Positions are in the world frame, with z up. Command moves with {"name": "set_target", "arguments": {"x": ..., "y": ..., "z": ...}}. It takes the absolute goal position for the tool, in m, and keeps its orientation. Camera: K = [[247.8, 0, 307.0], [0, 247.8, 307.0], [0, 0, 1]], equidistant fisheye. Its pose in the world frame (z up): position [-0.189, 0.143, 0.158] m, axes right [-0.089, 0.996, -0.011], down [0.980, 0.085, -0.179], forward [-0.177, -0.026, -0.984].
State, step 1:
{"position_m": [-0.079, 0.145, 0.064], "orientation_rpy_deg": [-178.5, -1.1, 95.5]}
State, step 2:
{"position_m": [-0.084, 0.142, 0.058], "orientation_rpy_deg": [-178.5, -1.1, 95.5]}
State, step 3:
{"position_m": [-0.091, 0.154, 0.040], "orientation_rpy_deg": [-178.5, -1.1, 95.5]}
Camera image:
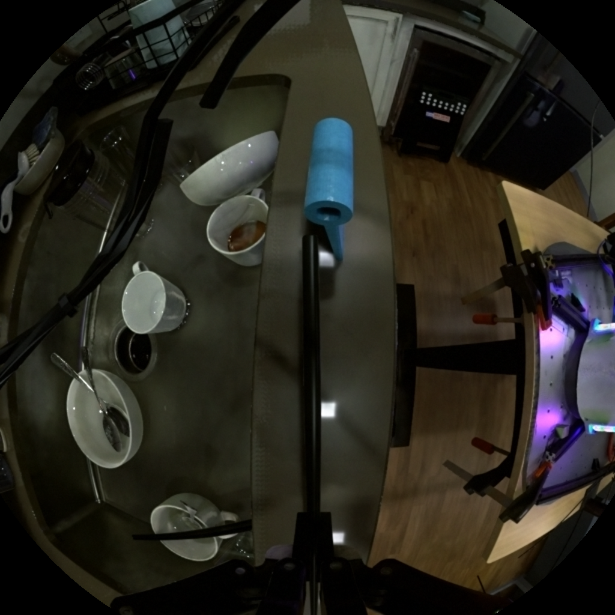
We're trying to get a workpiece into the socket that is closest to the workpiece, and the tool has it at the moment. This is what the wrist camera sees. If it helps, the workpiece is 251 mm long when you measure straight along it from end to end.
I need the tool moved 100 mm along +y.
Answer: {"name": "set_target", "arguments": {"x": -0.091, "y": 0.254, "z": 0.040}}

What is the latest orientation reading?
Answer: [-178.5, -1.1, 95.5]

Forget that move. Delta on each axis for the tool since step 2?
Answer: [-0.007, 0.012, -0.018]
